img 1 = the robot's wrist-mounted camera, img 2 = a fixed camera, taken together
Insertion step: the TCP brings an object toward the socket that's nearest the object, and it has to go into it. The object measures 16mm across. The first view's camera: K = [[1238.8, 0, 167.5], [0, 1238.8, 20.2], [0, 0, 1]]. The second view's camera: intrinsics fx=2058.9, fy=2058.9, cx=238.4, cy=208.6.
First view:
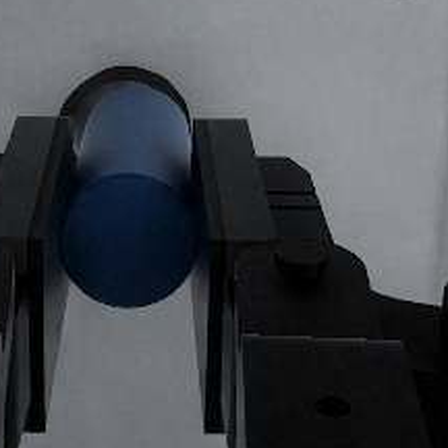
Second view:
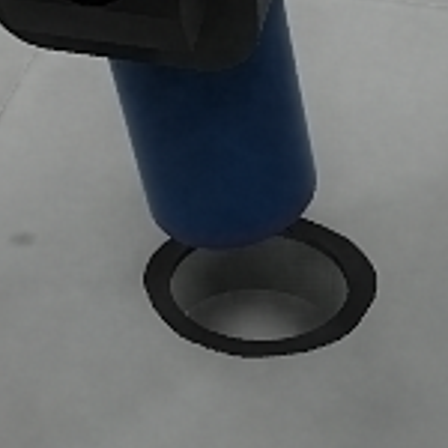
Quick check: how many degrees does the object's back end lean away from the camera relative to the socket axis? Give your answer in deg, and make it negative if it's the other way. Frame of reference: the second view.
-8.2

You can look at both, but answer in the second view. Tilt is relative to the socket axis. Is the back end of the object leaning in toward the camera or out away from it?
toward

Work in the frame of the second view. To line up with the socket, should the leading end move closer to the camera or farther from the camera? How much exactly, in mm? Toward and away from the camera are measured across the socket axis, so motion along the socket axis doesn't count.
closer, 1 mm

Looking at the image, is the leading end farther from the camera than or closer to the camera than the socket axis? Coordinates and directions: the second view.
farther

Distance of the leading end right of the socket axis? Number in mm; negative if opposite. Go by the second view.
-3

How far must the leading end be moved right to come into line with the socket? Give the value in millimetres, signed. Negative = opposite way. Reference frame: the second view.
3

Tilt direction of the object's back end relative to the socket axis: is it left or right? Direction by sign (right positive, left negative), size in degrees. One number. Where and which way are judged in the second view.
-10.2

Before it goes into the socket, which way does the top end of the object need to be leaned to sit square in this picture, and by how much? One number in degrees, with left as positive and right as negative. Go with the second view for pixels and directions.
-10.2°

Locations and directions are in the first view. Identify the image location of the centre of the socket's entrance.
(123, 131)

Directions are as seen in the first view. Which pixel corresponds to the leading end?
(137, 136)

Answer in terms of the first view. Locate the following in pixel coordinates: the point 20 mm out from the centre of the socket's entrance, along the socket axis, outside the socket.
(143, 182)

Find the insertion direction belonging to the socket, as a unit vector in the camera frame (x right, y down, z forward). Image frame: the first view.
[-0.18, -0.29, 0.94]

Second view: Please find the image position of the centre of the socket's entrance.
(259, 281)

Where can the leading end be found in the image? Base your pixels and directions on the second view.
(232, 190)

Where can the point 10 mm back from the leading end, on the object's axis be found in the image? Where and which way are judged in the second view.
(214, 112)

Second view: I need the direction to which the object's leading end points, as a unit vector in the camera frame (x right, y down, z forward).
[0.16, 0.70, 0.70]

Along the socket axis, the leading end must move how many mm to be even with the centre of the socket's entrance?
10 mm

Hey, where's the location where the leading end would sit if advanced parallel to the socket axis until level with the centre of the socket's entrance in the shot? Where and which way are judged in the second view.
(230, 272)

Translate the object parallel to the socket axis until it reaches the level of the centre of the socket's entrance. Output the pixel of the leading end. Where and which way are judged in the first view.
(127, 113)
